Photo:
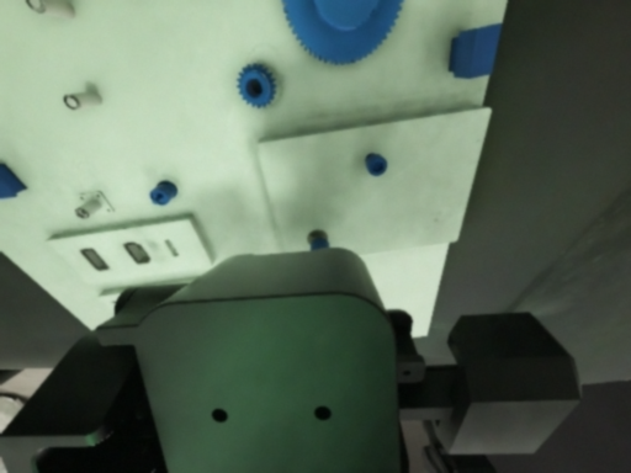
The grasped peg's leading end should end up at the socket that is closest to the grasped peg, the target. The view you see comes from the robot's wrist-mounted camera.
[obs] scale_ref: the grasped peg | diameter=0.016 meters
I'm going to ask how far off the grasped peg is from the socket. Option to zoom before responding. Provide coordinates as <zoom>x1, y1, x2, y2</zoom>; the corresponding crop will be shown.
<zoom>250, 170, 380, 300</zoom>
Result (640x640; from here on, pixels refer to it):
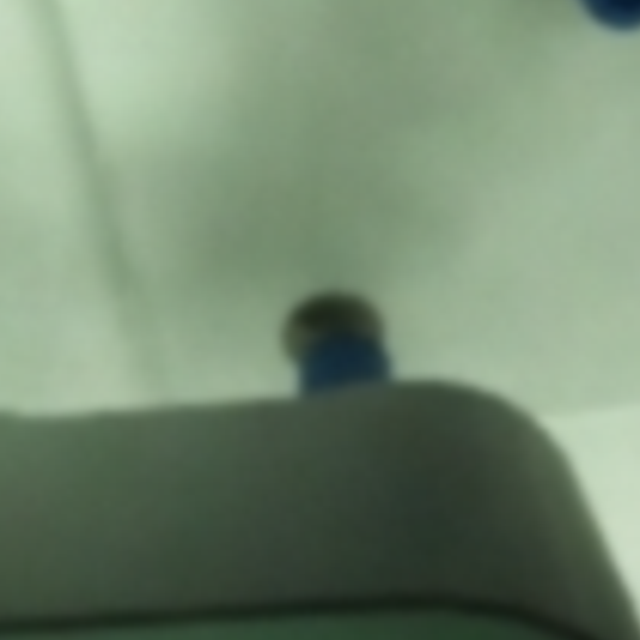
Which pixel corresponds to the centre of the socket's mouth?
(333, 336)
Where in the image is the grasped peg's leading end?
(345, 367)
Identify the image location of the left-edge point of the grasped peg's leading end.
(297, 370)
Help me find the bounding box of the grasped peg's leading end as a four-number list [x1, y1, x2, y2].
[297, 330, 393, 401]
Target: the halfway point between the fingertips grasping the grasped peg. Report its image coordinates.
(335, 492)
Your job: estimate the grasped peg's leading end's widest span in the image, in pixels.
96
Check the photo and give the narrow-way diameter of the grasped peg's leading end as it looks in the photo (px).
70
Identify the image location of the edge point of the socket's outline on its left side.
(281, 343)
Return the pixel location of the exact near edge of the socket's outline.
(327, 293)
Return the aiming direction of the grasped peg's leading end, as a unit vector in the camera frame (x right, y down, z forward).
[0.02, -0.64, 0.77]
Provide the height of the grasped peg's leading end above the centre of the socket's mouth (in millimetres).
3.3
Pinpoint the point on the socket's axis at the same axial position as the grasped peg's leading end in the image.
(334, 347)
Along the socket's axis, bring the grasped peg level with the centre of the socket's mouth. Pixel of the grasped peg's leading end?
(343, 355)
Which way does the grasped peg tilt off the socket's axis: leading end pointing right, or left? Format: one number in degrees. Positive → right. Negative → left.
5
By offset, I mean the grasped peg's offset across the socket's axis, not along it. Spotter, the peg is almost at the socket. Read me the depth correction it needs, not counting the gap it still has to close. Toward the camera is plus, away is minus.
+4.3 mm
